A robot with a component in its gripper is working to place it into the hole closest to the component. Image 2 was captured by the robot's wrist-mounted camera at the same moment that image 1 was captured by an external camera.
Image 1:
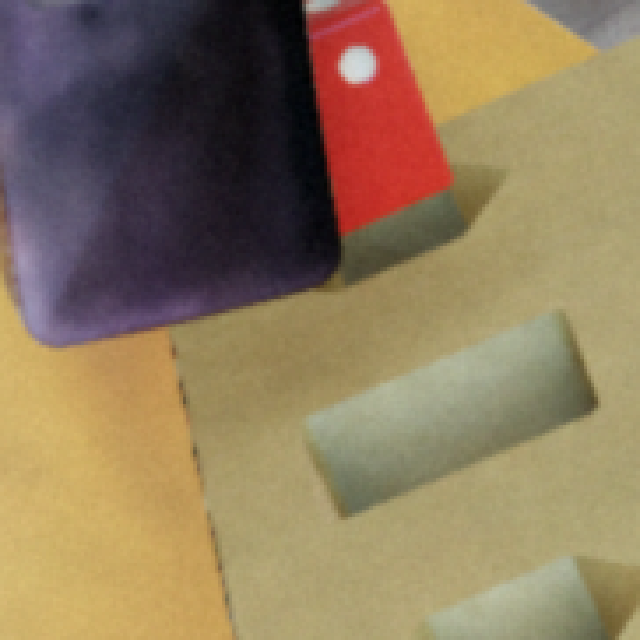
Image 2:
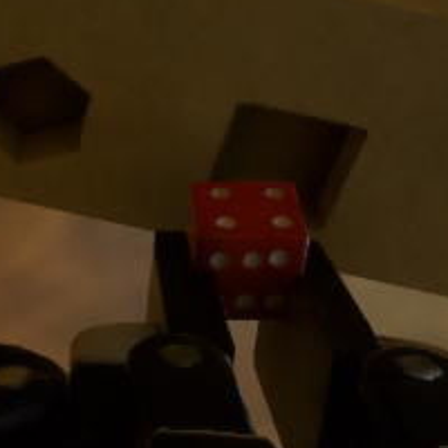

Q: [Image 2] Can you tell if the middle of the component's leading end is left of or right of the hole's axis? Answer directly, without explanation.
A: left
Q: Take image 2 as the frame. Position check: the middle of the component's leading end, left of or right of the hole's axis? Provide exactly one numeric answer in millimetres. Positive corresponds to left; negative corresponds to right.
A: 7
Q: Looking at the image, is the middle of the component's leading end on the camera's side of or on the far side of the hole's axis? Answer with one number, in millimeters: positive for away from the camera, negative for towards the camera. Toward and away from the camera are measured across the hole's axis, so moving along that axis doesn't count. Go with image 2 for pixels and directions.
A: -1
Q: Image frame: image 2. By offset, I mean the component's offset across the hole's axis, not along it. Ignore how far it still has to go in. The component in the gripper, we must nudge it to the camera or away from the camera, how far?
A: Away from the camera, 1 mm.
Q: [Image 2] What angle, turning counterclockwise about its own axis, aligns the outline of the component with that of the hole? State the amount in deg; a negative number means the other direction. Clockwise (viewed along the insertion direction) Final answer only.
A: -12
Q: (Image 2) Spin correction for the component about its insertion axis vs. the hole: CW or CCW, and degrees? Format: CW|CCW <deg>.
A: CW 12
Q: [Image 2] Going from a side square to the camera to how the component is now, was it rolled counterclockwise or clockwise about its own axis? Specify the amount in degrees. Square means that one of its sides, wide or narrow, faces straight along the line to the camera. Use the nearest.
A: clockwise, 17 deg
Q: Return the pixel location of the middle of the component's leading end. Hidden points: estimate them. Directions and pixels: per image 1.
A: (327, 196)
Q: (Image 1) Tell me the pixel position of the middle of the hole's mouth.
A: (445, 415)
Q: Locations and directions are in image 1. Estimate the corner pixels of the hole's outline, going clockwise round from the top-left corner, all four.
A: (296, 422), (562, 304), (601, 408), (323, 531)
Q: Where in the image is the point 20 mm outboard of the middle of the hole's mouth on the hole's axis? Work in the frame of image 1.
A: (325, 156)
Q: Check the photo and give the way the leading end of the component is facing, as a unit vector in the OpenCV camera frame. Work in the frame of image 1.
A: [0.29, 0.82, 0.49]
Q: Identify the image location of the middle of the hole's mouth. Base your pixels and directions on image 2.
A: (282, 168)
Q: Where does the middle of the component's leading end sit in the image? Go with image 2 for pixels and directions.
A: (236, 221)
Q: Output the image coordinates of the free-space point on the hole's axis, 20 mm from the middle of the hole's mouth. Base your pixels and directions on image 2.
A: (290, 246)
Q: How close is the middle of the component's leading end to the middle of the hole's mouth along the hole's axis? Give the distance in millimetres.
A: 15 mm
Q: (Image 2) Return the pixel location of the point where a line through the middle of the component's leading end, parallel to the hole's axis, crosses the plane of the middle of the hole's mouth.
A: (233, 164)
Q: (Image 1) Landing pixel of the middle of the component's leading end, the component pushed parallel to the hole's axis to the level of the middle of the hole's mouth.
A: (415, 386)
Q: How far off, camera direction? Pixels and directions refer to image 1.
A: 7 mm too far from the camera.
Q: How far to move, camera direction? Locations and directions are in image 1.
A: 7 mm toward the camera.
